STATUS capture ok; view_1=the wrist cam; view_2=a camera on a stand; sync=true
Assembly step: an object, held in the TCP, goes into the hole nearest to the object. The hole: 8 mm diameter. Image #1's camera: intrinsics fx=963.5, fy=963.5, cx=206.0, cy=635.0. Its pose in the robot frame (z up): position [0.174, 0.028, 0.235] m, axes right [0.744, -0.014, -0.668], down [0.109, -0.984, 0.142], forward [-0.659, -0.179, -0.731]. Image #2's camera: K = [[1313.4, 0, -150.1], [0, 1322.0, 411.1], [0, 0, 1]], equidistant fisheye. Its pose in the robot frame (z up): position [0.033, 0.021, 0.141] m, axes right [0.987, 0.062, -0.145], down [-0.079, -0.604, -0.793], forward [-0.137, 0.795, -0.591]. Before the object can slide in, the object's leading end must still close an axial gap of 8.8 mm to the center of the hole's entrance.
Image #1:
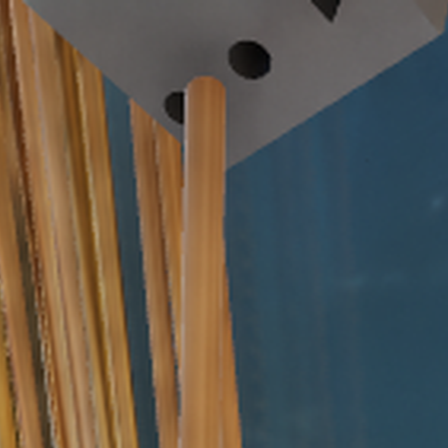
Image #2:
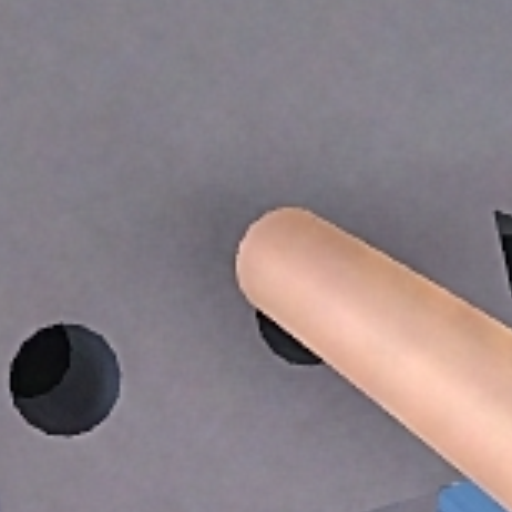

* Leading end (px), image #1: (205, 88)
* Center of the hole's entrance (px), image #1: (249, 60)
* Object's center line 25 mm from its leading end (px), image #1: (203, 219)
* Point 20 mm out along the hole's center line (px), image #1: (224, 147)
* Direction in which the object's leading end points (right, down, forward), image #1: [0.02, -0.99, 0.14]
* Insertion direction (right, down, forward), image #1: [0.23, -0.93, 0.28]
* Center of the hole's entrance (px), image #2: (308, 310)
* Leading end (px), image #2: (283, 259)
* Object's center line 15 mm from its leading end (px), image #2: (387, 329)
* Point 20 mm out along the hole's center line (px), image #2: (416, 328)
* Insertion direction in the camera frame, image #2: [0.02, -0.12, 0.99]
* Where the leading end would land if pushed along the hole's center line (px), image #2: (246, 257)
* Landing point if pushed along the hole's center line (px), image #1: (217, 51)
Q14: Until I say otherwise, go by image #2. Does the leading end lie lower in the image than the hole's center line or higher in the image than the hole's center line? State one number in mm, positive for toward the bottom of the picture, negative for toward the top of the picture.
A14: -3.3
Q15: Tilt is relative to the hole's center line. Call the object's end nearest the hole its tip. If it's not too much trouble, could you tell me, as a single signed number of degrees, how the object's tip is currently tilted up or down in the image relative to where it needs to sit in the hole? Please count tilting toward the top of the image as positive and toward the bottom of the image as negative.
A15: +13°
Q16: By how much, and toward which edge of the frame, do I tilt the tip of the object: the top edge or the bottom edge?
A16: 13° toward the bottom edge
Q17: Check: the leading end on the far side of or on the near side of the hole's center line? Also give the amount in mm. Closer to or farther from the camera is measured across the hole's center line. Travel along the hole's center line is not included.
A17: 5.1 mm to the near side
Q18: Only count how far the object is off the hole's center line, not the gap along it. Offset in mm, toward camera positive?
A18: 5.1 mm
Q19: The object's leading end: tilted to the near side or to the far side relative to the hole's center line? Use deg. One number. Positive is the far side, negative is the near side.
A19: -7
